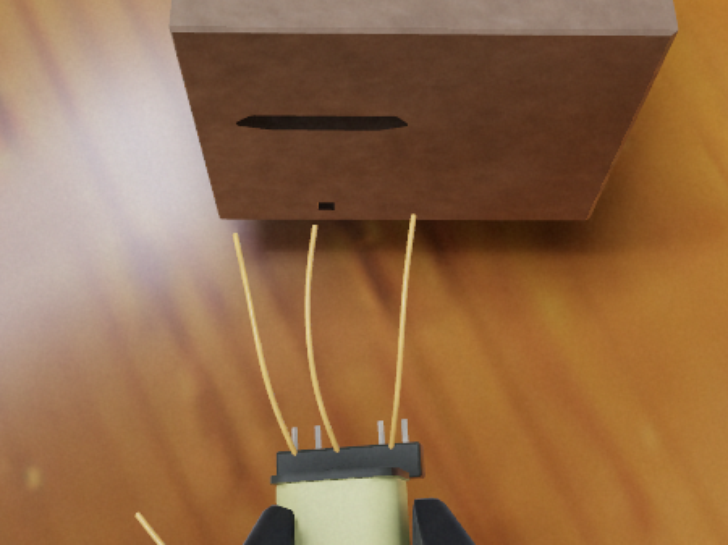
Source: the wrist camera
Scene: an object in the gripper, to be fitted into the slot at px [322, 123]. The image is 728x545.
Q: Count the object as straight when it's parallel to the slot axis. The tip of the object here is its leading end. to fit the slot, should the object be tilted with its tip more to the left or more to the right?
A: right
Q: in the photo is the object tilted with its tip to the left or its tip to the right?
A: left
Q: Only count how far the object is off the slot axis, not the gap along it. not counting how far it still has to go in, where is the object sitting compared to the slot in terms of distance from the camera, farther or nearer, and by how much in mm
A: nearer, 9.9 mm
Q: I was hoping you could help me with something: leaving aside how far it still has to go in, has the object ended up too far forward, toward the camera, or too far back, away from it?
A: forward
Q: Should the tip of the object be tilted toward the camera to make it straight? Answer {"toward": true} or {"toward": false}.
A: {"toward": false}
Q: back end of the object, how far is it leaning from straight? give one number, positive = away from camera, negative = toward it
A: +9°
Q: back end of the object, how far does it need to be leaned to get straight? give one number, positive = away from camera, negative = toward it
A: -9°
